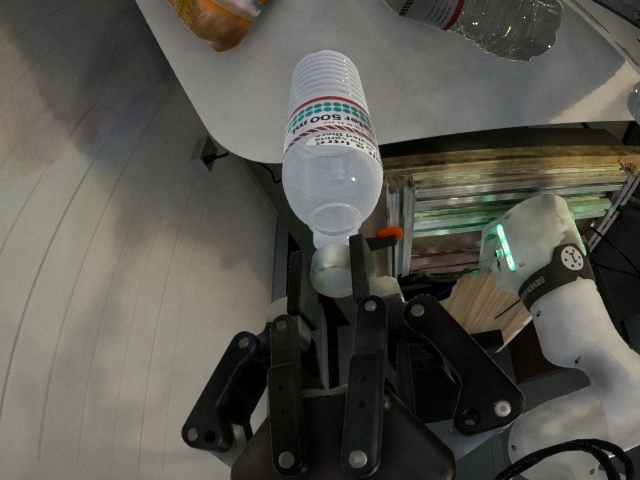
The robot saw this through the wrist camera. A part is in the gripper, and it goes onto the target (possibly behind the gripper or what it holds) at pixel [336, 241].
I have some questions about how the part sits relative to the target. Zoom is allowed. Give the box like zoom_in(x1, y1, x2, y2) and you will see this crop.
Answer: zoom_in(290, 220, 390, 320)
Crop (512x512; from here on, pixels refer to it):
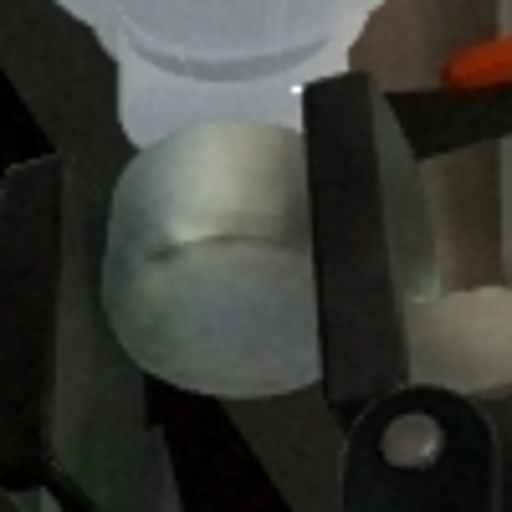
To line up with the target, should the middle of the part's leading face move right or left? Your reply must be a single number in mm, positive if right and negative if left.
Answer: 0.0
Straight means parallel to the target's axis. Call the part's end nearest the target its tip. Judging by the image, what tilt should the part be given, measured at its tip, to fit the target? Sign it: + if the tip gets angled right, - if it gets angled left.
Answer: -4°
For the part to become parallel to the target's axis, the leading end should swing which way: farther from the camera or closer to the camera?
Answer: closer
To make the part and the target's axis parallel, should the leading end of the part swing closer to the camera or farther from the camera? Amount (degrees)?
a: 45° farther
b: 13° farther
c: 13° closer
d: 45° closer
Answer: c
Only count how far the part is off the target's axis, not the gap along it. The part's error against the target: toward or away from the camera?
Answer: Away
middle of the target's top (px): (236, 111)
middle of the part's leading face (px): (242, 217)
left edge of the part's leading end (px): (111, 218)
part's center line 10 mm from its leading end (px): (240, 289)
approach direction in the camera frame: [-0.02, -0.81, 0.58]
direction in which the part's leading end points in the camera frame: [0.06, -0.67, 0.74]
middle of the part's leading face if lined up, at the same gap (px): (240, 187)
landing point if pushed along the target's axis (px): (238, 142)
